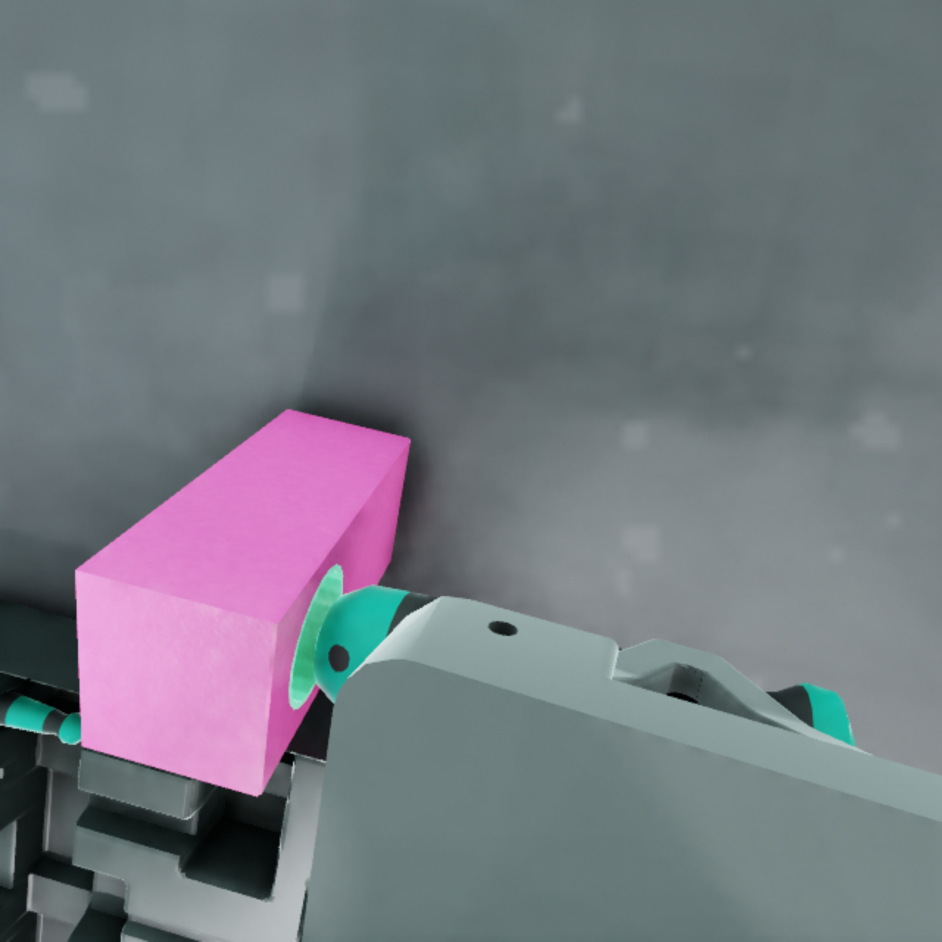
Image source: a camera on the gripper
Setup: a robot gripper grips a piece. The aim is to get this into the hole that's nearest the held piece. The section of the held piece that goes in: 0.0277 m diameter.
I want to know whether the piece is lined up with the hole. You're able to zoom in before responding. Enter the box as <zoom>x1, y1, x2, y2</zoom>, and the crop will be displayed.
<zoom>200, 560, 430, 790</zoom>
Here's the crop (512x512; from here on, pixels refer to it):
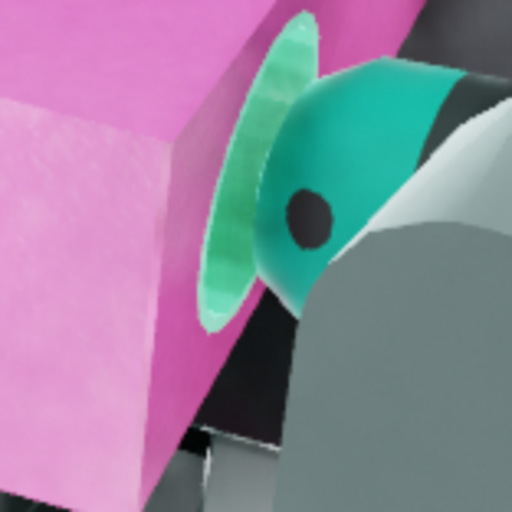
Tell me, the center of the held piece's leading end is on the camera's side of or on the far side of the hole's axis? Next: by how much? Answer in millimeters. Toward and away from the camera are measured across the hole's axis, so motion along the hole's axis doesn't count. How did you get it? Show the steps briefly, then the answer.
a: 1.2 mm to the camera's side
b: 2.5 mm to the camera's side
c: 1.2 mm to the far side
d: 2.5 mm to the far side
Leading end at (277, 174), hole at (263, 169)
Gap along the axis ≈ 2.1 mm
Pushed straight in, it lands at (257, 168)
Its miss has a component of 5.8 px towards the camera
Scale that way ≈ 2.29 px/mm
Offset = 5.8 / 2.29 = 2.5 mm
=> b
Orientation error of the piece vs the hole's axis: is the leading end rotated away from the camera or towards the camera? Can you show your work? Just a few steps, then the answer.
If it were straight, the piece would be seen about 78° from end-on
It's seen about 72° from end-on
Its back end leans 78 - 72 = 6° towards the camera, so its leading end points away from the camera
=> away
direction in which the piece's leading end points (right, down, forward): [-0.97, -0.19, 0.18]
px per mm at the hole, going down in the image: 10.4
